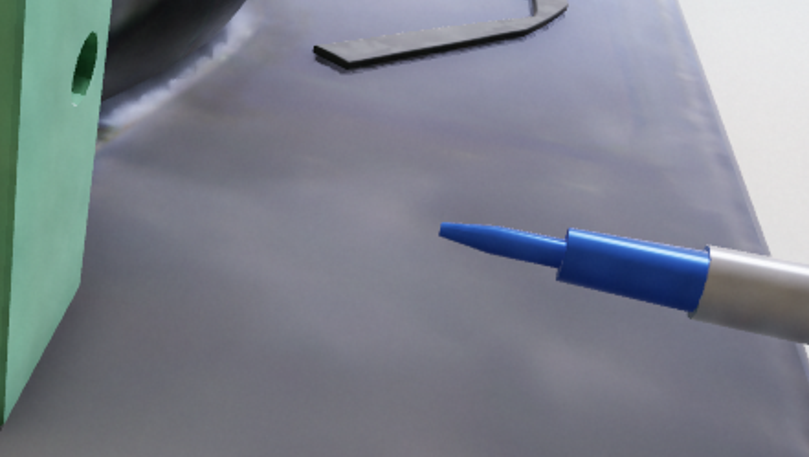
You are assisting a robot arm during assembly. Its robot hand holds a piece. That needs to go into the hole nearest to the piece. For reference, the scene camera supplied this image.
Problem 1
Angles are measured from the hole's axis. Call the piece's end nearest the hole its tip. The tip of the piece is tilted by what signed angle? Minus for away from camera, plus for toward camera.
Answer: -8°
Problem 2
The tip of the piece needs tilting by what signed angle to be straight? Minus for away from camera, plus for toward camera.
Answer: +8°
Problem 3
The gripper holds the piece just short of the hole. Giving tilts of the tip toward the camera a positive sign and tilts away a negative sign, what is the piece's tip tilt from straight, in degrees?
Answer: -8°
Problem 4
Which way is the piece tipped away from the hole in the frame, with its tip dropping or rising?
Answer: dropping
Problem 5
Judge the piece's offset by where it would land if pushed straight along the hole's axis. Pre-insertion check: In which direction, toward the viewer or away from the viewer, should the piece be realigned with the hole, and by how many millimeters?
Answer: Away from the viewer, 2.1 mm
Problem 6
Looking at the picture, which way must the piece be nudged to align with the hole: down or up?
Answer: Up
